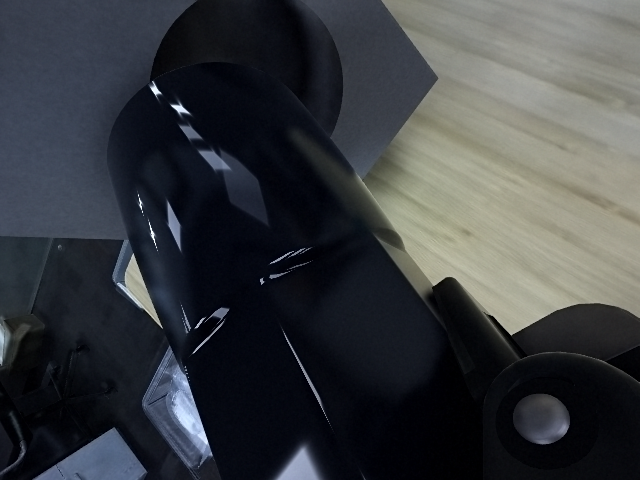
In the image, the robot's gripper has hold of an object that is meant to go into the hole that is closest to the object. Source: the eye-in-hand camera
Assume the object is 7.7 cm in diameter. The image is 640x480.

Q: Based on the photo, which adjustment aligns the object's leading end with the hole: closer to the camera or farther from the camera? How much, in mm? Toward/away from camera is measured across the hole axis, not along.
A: closer, 4 mm
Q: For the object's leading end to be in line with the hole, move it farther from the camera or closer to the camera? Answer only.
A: closer
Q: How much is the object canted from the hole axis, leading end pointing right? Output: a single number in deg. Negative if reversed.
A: 0
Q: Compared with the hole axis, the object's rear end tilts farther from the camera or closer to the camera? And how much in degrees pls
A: closer, 1°
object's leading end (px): (229, 171)
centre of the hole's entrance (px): (262, 116)
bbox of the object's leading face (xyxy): [106, 61, 313, 239]
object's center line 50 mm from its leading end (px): (281, 265)
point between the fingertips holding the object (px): (376, 367)
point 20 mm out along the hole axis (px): (282, 141)
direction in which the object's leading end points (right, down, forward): [-0.49, -0.70, 0.51]
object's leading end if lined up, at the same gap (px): (273, 130)
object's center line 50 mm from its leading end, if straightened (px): (282, 265)
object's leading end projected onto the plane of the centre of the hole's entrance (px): (220, 155)
